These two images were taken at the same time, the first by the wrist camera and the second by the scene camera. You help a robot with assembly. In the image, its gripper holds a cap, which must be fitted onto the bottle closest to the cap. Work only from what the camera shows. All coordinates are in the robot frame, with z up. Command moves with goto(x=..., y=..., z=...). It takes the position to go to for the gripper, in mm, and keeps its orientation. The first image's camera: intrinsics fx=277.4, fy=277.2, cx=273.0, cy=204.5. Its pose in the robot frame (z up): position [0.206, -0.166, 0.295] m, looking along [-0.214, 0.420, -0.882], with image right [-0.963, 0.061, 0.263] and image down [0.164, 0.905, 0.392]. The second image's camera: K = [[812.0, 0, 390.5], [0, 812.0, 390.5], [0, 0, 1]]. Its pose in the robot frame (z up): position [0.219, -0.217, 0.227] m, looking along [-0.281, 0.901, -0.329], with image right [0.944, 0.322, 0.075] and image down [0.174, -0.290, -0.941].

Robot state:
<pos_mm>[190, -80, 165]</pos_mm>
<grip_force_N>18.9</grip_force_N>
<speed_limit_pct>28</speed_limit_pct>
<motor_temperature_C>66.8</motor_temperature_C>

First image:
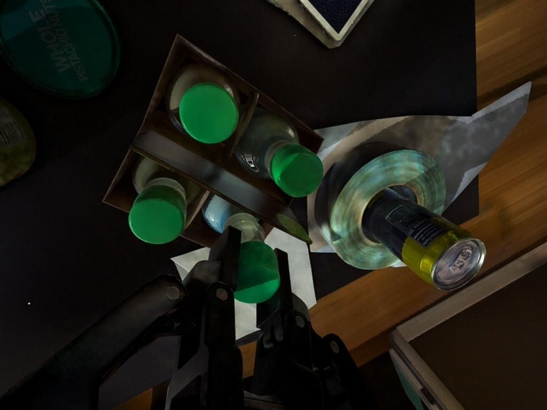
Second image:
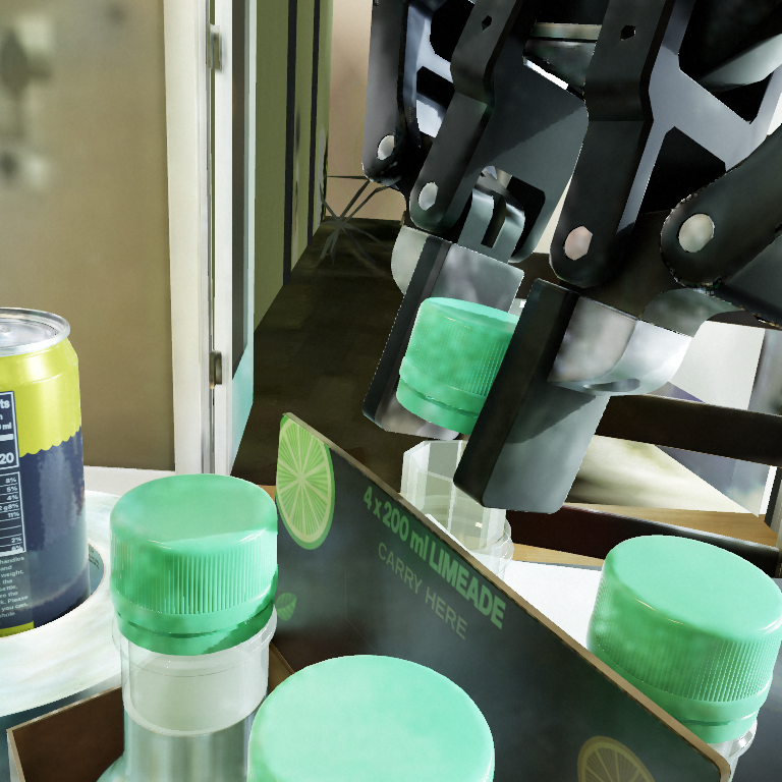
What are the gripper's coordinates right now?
[190, -80, 165]
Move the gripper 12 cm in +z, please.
goto(x=190, y=-80, z=285)
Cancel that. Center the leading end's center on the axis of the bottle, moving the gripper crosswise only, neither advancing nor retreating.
goto(x=189, y=-76, z=165)
